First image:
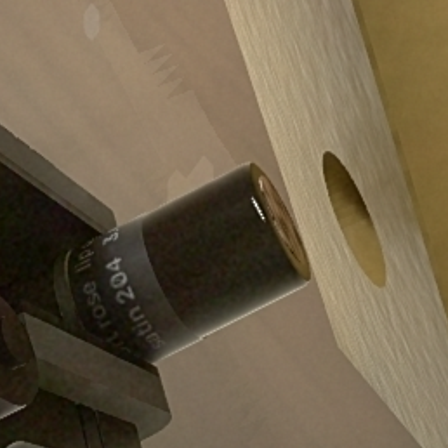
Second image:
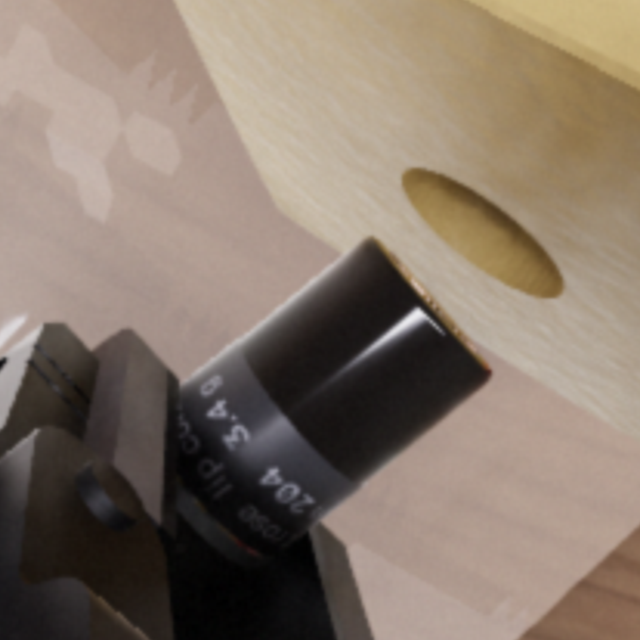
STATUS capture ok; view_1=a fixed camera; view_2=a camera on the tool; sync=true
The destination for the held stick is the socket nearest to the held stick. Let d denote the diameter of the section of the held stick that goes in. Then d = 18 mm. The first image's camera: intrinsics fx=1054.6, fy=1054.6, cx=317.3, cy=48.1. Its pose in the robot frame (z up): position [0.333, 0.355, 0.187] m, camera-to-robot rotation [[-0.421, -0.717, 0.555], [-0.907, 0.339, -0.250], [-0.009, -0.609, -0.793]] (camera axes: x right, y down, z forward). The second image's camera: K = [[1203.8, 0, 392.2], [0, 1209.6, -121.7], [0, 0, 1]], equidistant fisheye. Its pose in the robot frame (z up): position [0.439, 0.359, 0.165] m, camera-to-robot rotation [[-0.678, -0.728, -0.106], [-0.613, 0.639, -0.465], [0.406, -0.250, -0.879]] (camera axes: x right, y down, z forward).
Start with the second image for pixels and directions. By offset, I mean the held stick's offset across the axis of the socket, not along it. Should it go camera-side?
No.
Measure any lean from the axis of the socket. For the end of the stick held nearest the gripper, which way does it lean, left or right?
left
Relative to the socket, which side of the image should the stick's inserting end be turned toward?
Left
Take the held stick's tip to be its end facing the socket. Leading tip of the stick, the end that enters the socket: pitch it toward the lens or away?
Away
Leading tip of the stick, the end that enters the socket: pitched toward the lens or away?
Toward the lens
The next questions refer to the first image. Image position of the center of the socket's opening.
(353,219)
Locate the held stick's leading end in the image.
(283,219)
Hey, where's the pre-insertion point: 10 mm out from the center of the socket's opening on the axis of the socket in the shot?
(286,246)
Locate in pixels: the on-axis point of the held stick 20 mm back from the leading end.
(151,286)
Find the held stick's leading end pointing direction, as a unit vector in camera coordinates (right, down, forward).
[0.89, -0.46, -0.06]
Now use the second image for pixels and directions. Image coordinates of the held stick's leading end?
(435,302)
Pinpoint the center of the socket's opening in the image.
(481,235)
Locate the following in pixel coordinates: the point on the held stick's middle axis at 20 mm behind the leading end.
(273,434)
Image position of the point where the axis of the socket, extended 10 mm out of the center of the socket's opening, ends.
(420,311)
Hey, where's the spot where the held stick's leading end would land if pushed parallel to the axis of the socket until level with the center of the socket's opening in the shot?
(495,226)
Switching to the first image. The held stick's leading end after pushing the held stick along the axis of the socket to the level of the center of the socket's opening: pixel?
(348,192)
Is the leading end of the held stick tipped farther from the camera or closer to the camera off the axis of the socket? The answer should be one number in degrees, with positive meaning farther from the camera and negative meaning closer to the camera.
-19
